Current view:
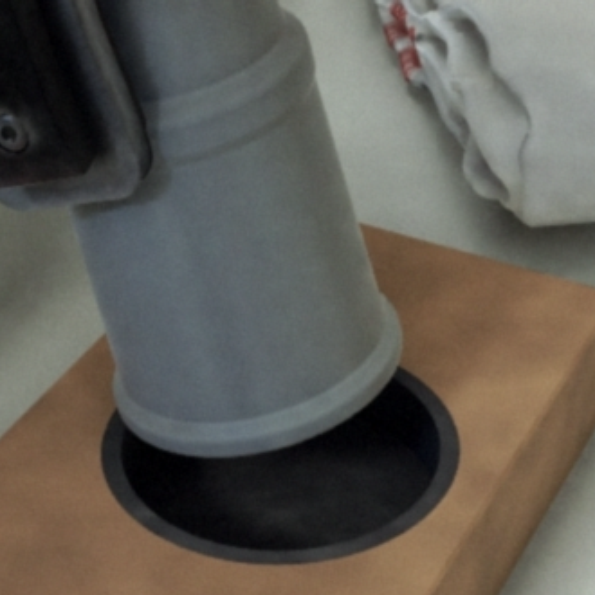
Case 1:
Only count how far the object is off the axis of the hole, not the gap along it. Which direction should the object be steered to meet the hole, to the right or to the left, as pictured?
It should be steered to the right.
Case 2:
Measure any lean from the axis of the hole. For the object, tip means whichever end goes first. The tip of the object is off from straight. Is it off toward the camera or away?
toward
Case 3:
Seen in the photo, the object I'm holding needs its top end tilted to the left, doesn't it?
No
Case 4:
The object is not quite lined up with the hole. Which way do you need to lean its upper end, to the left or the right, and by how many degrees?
To the right, 13°
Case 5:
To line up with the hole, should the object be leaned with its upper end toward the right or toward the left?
Its upper end should be leaned toward the right.
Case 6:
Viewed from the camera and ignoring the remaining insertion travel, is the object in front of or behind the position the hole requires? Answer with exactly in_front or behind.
behind
